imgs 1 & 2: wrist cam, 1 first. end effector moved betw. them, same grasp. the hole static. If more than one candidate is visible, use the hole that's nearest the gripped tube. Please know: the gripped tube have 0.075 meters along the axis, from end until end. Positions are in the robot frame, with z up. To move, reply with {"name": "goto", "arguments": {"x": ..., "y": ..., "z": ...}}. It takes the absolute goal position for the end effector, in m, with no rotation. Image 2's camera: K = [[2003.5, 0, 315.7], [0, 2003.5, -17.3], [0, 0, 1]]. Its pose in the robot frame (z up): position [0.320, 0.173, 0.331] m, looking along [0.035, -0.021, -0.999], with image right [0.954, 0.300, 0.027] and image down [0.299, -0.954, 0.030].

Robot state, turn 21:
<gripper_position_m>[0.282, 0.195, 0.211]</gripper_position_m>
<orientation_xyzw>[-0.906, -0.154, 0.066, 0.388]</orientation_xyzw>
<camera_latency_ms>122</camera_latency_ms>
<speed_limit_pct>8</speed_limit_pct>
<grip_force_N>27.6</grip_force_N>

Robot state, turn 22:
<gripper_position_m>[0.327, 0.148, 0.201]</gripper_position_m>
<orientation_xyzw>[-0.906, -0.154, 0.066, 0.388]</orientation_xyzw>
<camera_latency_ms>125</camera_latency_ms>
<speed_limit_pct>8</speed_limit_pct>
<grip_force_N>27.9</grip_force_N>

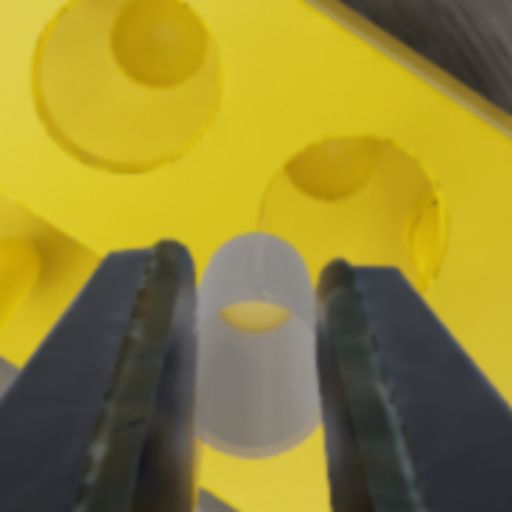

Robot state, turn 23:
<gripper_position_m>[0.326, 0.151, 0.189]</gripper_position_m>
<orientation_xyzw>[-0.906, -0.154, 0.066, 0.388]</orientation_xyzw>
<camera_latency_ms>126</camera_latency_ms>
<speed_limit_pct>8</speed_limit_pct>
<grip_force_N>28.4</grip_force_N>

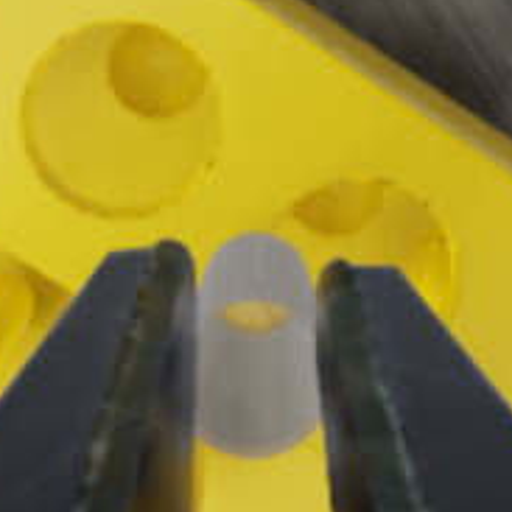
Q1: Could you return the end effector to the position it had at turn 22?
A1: {"name": "goto", "arguments": {"x": 0.327, "y": 0.148, "z": 0.201}}

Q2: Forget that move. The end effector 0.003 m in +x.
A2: {"name": "goto", "arguments": {"x": 0.329, "y": 0.151, "z": 0.189}}
